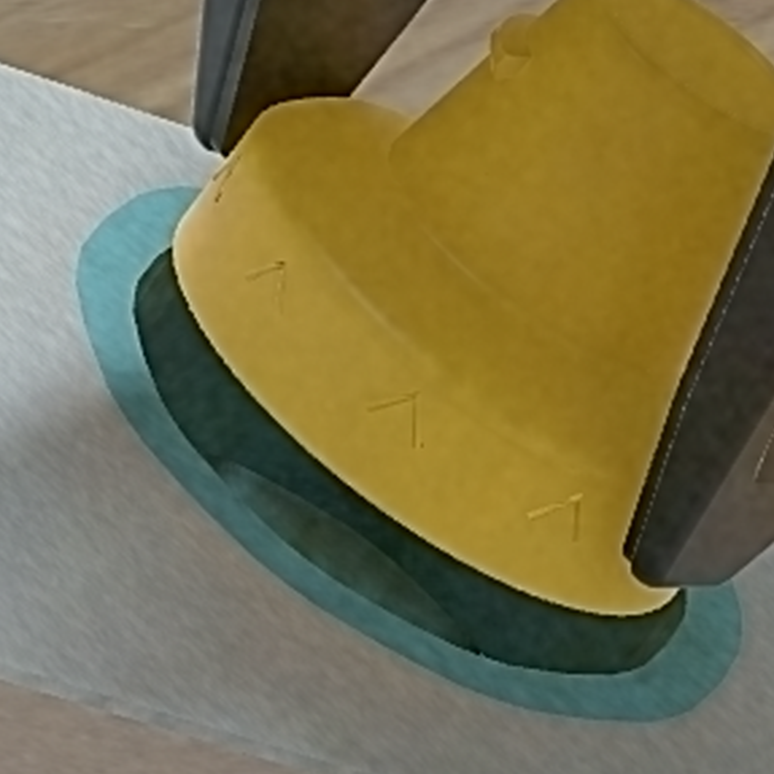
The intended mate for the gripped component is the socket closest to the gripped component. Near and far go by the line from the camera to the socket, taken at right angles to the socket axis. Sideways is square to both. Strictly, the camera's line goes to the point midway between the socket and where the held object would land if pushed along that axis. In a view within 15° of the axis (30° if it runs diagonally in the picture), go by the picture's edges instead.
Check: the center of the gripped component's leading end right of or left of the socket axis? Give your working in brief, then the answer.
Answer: Leading end at [427, 407], socket at [412, 449]
Gap along the axis ≈ 3.2 mm
Pushed straight in, it lands at [401, 442]
Its miss has a component of 12.4 px left
Scale that way ≈ 15.31 px/mm
Offset = 12.4 / 15.31 = 0.8 mm
Final answer: left
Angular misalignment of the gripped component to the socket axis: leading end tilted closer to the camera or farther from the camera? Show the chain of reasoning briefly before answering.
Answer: Leading end at [427, 407]
30 mm back along its center line: [695, 58]
If it were straight, that would be at [673, 65]
The difference has a component of 21.2 px farther from the camera
At about 6.41 px/mm, that's 21.2 / 6.41 = 3.3 mm
Its tail end leans asin(3.3 / 30) = 6° that way, so its leading end points closer to the camera
Final answer: closer
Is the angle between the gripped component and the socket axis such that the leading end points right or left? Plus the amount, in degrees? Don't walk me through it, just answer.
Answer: left, 2°
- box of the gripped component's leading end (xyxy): [171, 204, 679, 616]
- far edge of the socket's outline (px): [495, 333]
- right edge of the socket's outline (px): [675, 638]
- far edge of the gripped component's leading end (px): [487, 321]
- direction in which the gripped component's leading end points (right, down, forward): [-0.56, 0.74, 0.38]
